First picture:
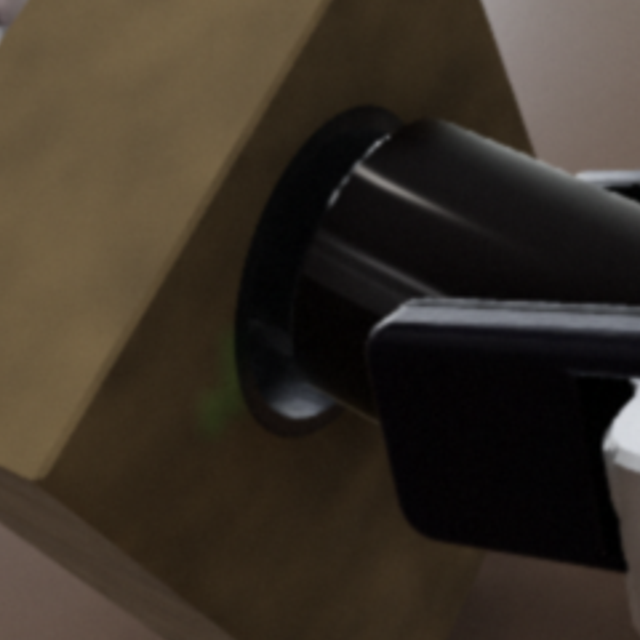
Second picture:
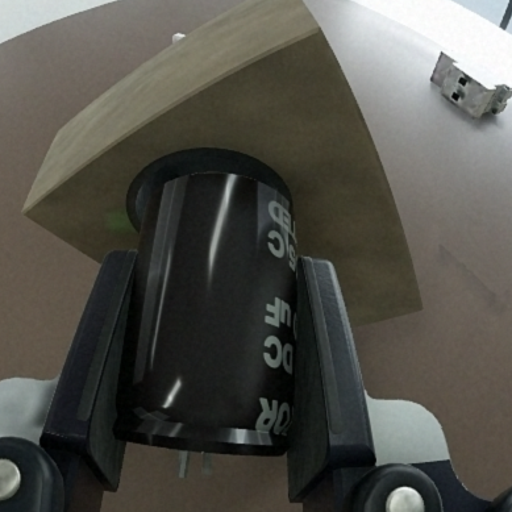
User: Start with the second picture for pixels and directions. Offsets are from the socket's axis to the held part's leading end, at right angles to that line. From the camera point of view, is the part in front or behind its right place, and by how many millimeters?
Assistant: In front, 2.3 mm
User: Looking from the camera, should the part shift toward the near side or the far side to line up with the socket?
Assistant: Far side
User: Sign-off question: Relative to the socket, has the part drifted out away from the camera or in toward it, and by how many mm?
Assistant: In toward the camera, 2.3 mm
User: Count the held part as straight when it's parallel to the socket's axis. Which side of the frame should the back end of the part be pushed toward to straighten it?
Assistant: Right
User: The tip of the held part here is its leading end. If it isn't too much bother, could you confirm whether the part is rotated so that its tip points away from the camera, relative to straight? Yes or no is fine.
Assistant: No
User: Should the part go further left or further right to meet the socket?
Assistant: left
